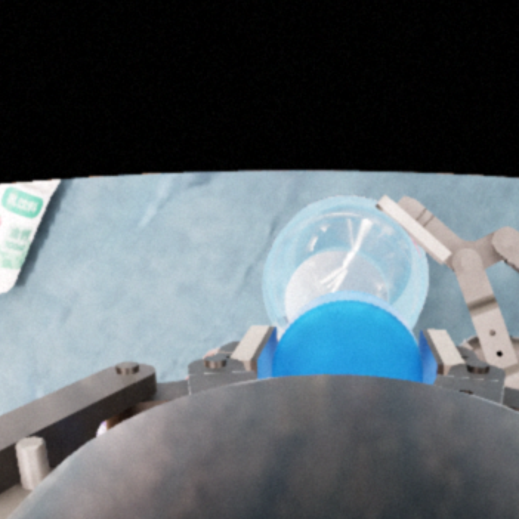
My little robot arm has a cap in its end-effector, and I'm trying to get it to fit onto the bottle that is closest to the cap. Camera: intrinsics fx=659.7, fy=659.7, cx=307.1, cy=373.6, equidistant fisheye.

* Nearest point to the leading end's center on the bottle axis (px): (332, 315)
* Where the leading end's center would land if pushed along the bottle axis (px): (350, 342)
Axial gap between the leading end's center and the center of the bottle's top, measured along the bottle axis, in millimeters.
Hard to tell from nearly end-on: roughly 6 to 28 mm. A side view would help.
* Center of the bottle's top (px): (336, 303)
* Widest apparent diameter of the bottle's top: 105 px
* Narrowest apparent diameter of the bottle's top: 102 px
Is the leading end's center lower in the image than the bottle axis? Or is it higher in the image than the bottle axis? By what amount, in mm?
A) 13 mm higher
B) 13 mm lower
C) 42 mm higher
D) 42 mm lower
B
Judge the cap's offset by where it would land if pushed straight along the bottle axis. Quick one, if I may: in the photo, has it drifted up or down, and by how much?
Down, 13 mm
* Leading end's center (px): (348, 360)
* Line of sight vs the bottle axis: 9.0°
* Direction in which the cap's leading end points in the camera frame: [0.07, -0.25, 0.97]
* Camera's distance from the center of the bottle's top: 21.2 cm
